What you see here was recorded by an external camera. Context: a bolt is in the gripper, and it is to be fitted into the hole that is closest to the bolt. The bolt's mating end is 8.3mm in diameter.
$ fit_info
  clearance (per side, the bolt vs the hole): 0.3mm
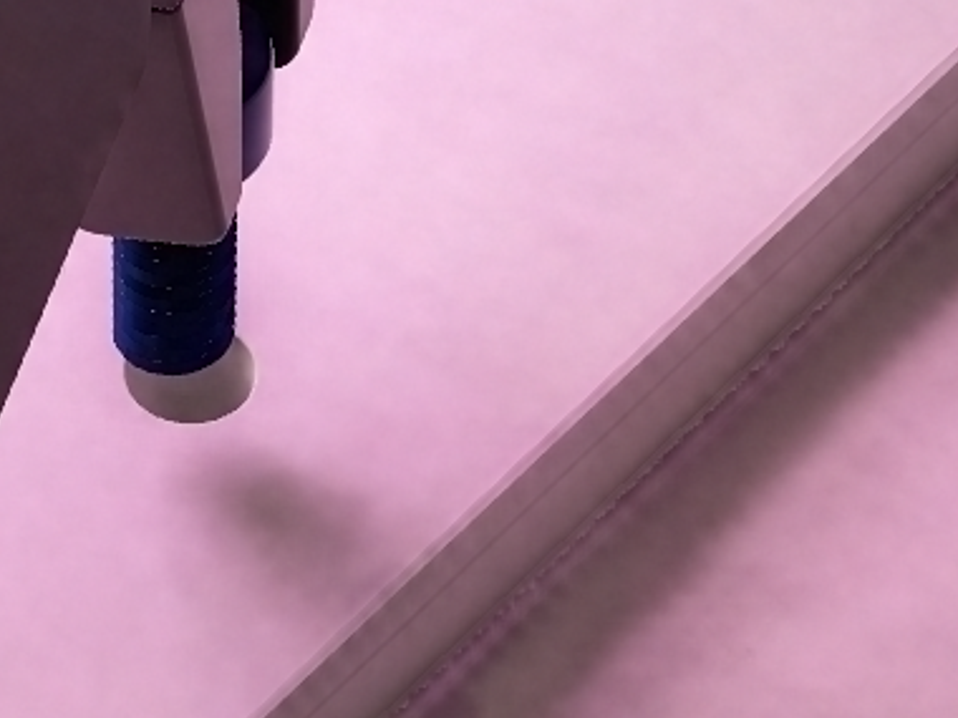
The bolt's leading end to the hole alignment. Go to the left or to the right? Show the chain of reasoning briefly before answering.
Lower end at [174, 333], hole at [190, 371]
Gap along the axis ≈ 8.5 mm
Pushed straight in, it lands at [172, 412]
Its miss has a component of 16.8 px to the left
Scale that way ≈ 14.49 px/mm
Offset = 16.8 / 14.49 = 1.2 mm
So: right
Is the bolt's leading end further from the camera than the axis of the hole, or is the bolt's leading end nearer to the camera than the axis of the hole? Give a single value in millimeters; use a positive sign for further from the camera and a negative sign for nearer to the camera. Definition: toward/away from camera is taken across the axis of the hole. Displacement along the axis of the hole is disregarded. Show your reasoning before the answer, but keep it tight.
Lower end at [174, 333], hole at [190, 371]
Gap along the axis ≈ 8.5 mm
Pushed straight in, it lands at [172, 412]
Its miss has a component of 41.9 px nearer to the camera
Scale that way ≈ 11.21 px/mm
Offset = 41.9 / 11.21 = 3.7 mm
So: -3.7
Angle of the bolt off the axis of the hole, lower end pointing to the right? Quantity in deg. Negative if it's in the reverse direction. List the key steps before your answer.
Lower end at [174, 333]
10 mm back along its center line: [175, 236]
If it were straight, that would be at [175, 237]
The difference has a component of 0.2 px to the right
At about 14.99 px/mm, that's 0.2 / 14.99 = 0.0 mm
Its top leans asin(0.0 / 10) = 0° that way
So: 0
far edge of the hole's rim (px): [191, 320]
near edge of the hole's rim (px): [189, 422]
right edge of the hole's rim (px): [255, 372]
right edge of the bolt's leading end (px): [235, 334]
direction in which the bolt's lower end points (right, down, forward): [0.00, 0.61, 0.79]
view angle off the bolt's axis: 40°
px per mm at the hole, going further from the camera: 11.2
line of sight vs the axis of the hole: 40°
